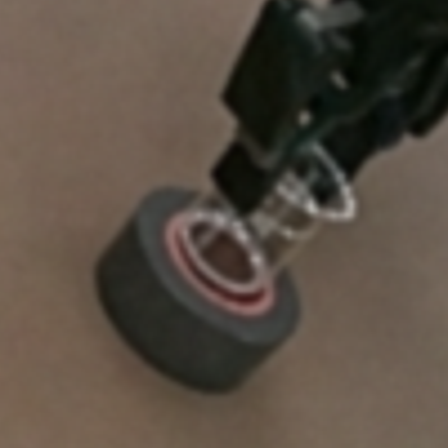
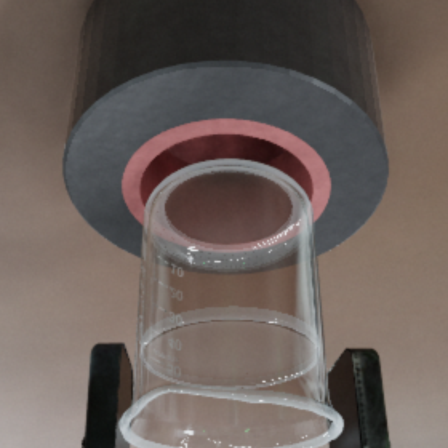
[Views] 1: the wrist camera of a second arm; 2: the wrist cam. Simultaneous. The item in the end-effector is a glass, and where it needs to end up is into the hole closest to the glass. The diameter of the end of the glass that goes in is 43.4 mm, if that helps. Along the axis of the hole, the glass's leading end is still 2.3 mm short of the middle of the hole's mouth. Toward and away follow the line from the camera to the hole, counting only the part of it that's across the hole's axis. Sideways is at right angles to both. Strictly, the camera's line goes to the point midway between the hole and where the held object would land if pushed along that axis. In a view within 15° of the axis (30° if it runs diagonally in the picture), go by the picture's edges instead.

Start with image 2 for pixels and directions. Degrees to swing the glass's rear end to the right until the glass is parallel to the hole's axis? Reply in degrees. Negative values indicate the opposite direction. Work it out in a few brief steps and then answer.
Leading end at [229, 209]
50 mm back along its center line: [230, 390]
If it were straight, that would be at [229, 391]
The difference has a component of 0.9 px to the right
At about 4.41 px/mm, that's 0.9 / 4.41 = 0.2 mm
Its rear end leans asin(0.2 / 50) = 0° that way
Answer: 0
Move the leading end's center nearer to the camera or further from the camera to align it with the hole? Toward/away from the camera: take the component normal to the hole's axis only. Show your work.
Image 2: leading end at [229, 209], hole at [226, 196]
Image 1: leading end at [220, 254], hole at [221, 261]
Let g be the gap along the axis, d the offset away from image 2's camera, and s the offset to the right in image 2
s ≈ 0.6 mm
In image 2 it looks 3.1 mm out along the axis: 0.79 g + 0.61 d = 3.1
In image 1 it looks -2.1 mm across the axis (right is positive): -0.95 d - 0.32 s = -2.1
Solving: g = 2.4 mm, d = 2.0 mm
Answer: nearer
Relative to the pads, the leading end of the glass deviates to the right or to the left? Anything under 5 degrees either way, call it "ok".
ok
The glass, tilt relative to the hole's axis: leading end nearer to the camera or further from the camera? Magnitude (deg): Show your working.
If it were straight, the glass would be seen about 54° from end-on
It's seen about 52° from end-on
Its rear end leans 54 - 52 = 2° nearer to the camera, so its leading end points further from the camera
Answer: further, 2 degrees
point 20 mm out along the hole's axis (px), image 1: [246, 232]
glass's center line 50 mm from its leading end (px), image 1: [284, 181]
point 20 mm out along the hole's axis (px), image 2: [226, 263]
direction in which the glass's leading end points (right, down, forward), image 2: [-0.02, -0.92, 0.40]
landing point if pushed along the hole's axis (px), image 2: [228, 201]
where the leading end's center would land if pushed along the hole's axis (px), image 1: [217, 258]
